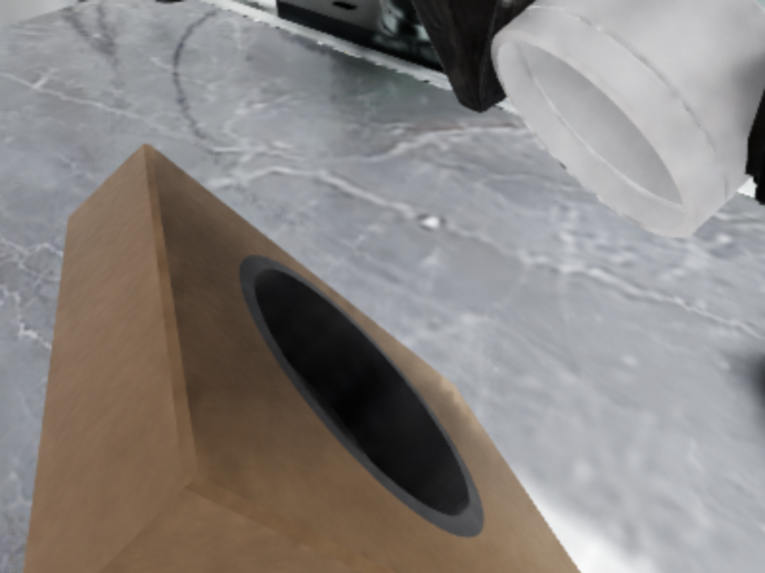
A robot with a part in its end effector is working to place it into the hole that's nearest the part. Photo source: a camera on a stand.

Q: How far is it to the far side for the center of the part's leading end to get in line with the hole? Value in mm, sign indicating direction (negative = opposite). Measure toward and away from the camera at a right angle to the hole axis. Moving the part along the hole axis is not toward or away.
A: -1.1

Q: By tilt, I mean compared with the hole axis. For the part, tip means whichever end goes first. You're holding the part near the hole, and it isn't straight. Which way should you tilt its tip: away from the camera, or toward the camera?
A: away

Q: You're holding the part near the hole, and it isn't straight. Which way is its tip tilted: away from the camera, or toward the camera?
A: toward

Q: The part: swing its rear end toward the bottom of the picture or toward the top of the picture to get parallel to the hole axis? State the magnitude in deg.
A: 3° up

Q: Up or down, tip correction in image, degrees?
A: Down 3°

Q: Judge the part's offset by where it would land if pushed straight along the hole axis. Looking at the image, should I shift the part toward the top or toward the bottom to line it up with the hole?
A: Shift it toward the bottom of the image.
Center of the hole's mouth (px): (362, 378)
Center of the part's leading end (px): (581, 136)
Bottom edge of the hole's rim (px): (469, 501)
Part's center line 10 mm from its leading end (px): (643, 81)
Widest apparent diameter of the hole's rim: 317 px
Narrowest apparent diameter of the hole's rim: 81 px
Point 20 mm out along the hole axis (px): (487, 254)
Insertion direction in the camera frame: [-0.71, 0.70, -0.02]
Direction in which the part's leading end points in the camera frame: [-0.76, 0.64, -0.09]

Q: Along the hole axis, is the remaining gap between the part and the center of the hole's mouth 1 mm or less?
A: No
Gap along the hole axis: 37.4 mm
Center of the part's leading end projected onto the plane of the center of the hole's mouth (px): (352, 364)
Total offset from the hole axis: 2.2 mm
